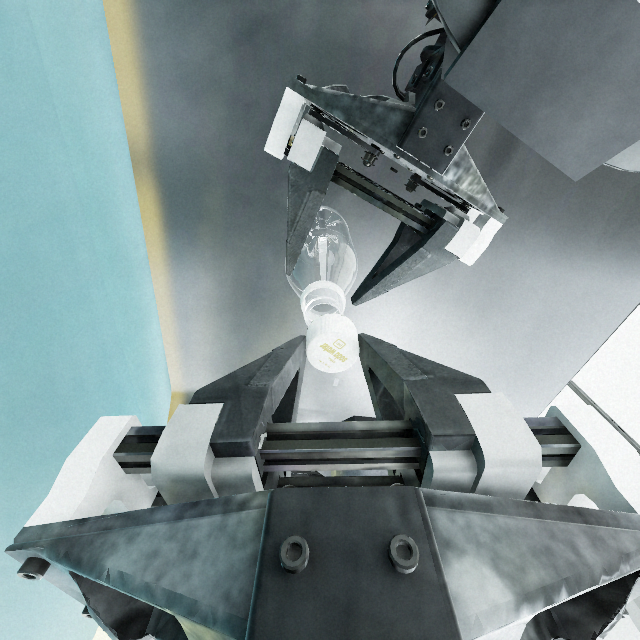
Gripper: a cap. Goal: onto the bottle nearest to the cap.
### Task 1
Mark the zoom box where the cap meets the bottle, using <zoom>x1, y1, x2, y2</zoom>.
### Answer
<zoom>300, 280, 400, 380</zoom>
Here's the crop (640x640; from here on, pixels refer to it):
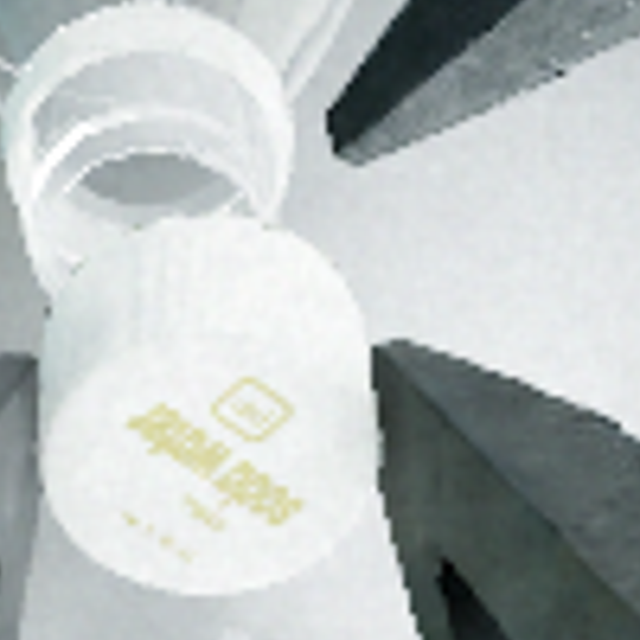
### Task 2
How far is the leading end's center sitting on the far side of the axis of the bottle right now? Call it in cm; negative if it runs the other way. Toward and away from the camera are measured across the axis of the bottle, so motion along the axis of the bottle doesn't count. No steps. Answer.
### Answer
0.2
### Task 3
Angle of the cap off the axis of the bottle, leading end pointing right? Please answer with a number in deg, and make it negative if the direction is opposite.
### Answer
1
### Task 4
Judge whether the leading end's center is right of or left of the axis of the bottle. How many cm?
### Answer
Right, 0.4 cm
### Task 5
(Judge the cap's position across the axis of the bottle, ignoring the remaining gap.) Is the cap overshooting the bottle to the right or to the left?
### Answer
right
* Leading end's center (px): (203, 349)
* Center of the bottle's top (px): (152, 245)
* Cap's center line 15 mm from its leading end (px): (208, 447)
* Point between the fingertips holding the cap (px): (204, 362)
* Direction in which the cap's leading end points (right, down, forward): [0.01, -0.53, 0.85]
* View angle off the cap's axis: 35°
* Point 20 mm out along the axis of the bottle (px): (158, 364)
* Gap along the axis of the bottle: 1.5 cm
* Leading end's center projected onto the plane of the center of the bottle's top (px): (196, 262)
